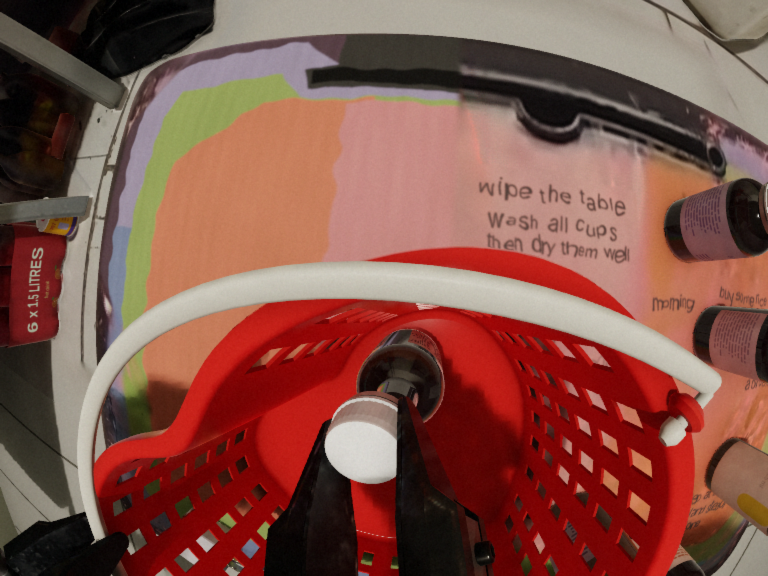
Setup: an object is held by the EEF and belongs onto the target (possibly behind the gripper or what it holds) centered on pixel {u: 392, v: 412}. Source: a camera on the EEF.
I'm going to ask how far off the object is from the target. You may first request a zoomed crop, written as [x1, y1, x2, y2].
[320, 340, 440, 460]
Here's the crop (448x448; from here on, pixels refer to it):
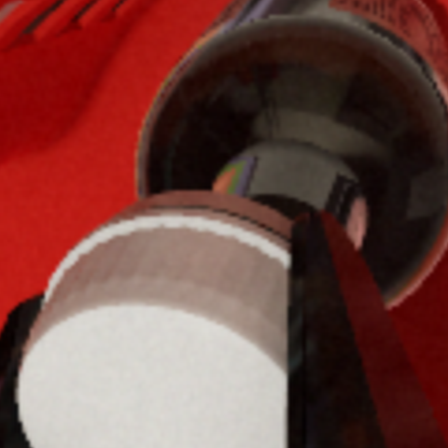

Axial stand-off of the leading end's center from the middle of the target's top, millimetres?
13.8 mm

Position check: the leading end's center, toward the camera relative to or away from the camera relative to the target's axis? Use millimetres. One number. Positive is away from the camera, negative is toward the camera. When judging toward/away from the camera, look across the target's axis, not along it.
-1.2

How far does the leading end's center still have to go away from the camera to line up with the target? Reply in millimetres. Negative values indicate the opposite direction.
1.2

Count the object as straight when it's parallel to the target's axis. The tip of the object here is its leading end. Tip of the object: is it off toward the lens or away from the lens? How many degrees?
Toward the lens, 12°

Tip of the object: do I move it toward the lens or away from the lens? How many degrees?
Away from the lens, 12°

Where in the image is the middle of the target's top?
(270, 272)

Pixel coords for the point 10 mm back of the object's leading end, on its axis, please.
(180, 384)

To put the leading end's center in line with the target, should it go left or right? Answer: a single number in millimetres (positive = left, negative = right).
-3.5

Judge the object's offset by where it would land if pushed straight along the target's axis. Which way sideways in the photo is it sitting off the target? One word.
left

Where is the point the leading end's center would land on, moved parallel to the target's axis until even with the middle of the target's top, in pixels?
(235, 247)

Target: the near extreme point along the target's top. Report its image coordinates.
(295, 197)

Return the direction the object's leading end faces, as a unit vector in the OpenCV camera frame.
[0.20, -0.19, 0.96]

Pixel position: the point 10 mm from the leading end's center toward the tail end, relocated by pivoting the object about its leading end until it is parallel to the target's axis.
(191, 363)

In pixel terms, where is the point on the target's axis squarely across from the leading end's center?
(251, 336)

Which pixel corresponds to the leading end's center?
(212, 308)
